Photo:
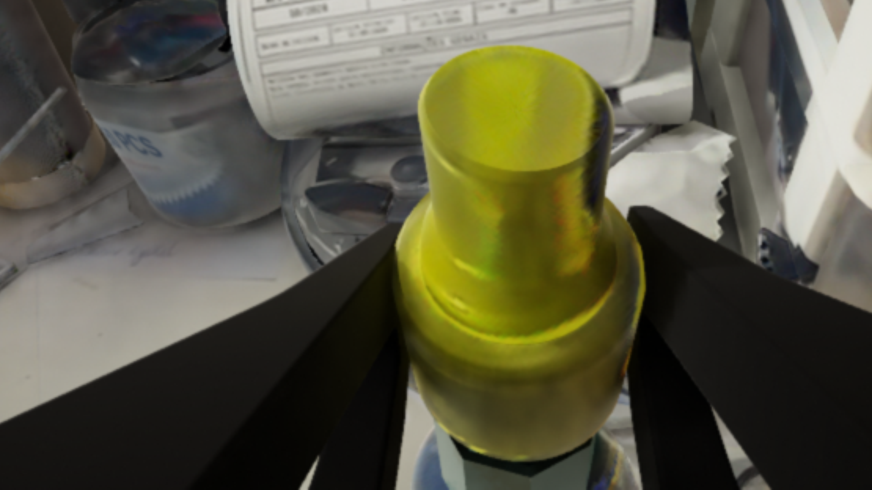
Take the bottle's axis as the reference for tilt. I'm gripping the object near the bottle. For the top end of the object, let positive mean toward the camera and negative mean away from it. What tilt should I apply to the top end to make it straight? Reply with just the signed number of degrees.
-7

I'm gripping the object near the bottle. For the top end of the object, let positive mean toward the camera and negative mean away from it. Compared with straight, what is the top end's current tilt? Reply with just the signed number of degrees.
7

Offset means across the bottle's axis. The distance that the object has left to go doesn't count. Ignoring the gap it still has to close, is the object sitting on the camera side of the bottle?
No

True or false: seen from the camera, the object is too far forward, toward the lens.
False

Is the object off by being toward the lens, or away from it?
Away from the lens, 2 mm.
